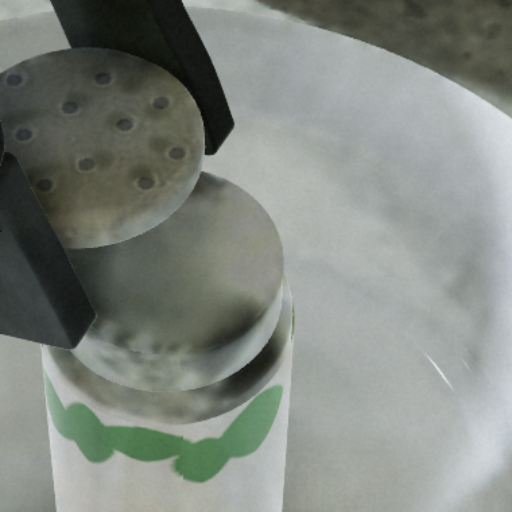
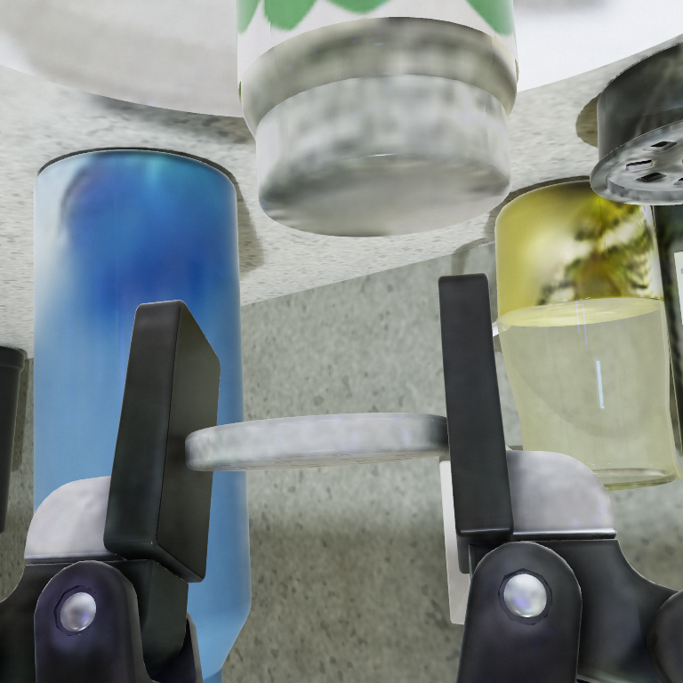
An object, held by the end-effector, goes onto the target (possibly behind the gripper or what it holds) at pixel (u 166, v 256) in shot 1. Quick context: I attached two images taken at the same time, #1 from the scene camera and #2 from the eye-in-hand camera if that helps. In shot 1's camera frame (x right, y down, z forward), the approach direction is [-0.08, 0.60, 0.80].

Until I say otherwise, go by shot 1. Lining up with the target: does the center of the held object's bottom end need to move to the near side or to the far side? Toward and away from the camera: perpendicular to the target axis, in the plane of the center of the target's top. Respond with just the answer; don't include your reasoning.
Far side
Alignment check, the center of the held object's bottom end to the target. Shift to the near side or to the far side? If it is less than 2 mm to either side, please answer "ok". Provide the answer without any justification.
Far side
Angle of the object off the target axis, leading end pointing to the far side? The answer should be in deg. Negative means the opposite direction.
-3
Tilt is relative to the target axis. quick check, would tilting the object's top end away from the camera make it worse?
yes
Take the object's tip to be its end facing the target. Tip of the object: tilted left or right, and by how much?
Right by 2°
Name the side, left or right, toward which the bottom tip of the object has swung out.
right
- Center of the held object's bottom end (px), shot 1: [82, 155]
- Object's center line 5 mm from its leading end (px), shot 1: [79, 134]
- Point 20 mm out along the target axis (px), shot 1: [165, 187]
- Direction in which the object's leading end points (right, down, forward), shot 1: [-0.04, 0.63, 0.77]
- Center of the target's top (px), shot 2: [385, 204]
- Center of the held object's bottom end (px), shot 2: [319, 428]
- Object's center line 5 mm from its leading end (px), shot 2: [321, 462]
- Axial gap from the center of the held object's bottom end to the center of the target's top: 35.8 mm
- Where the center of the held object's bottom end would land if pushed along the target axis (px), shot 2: [307, 194]
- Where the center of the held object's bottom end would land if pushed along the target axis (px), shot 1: [90, 282]
